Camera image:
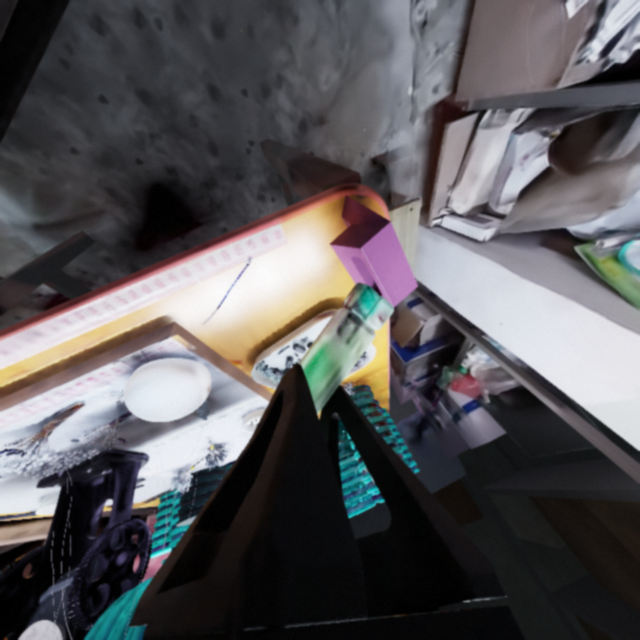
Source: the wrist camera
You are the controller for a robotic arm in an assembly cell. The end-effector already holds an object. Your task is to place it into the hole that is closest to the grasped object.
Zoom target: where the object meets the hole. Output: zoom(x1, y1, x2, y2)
zoom(220, 200, 480, 460)
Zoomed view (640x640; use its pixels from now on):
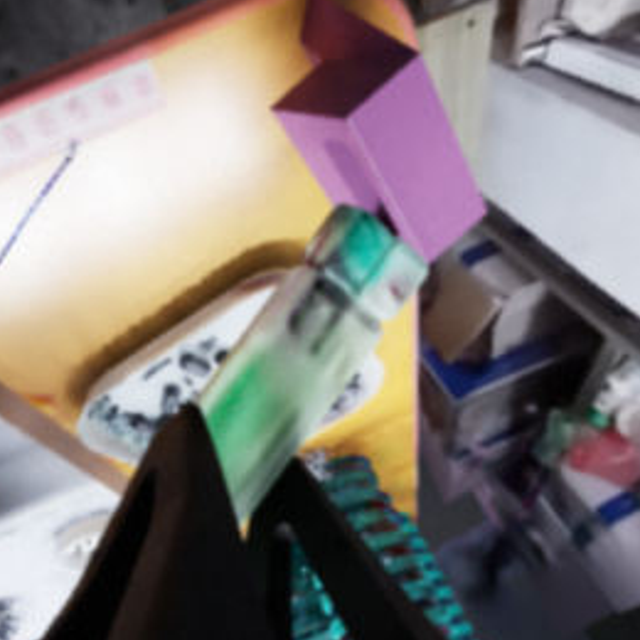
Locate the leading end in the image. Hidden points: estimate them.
[390, 232]
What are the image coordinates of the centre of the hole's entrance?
[361, 189]
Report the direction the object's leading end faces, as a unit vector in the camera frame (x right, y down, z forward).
[0.58, -0.81, -0.06]
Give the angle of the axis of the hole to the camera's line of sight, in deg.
72°
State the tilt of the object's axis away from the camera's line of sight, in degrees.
78°
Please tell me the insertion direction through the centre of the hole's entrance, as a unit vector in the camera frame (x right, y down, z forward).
[0.75, -0.66, -0.01]
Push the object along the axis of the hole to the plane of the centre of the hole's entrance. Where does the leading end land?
[409, 216]
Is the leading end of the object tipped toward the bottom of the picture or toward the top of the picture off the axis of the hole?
Up
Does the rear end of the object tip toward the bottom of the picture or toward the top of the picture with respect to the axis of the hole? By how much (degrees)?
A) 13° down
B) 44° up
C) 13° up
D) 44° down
A
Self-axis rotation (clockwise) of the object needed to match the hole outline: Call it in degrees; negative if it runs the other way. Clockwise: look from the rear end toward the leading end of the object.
2
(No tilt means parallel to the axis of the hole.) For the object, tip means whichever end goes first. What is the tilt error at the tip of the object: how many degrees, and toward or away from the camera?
4° toward the camera
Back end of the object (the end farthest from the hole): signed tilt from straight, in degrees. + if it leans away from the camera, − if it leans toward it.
4°
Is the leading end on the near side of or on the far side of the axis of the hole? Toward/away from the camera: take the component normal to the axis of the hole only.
Near side
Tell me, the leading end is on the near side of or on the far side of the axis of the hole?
Near side
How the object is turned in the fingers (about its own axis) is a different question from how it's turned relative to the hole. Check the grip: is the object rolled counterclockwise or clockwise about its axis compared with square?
Clockwise
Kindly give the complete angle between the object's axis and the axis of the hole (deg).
13°
